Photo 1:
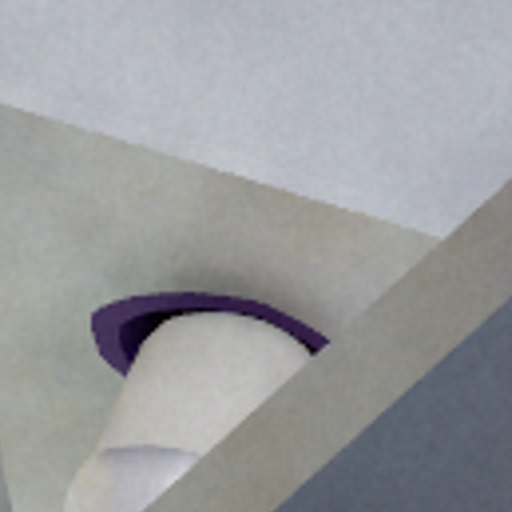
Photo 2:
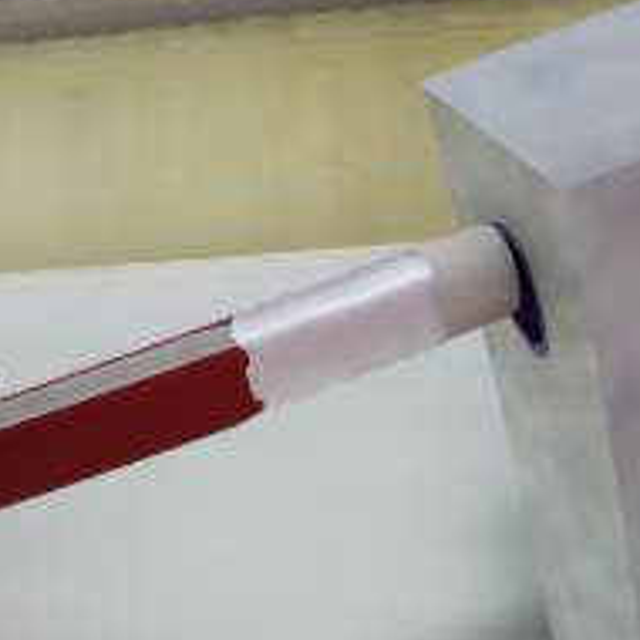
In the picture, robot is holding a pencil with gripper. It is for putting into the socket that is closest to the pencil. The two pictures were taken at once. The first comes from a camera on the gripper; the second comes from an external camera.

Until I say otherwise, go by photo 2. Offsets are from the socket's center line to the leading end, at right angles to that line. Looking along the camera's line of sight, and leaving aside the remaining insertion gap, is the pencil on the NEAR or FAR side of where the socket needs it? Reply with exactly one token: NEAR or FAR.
NEAR
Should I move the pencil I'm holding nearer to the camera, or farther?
I should move it farther.
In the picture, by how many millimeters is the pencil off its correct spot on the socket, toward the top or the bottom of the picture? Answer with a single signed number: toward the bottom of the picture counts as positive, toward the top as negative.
-1.8 mm
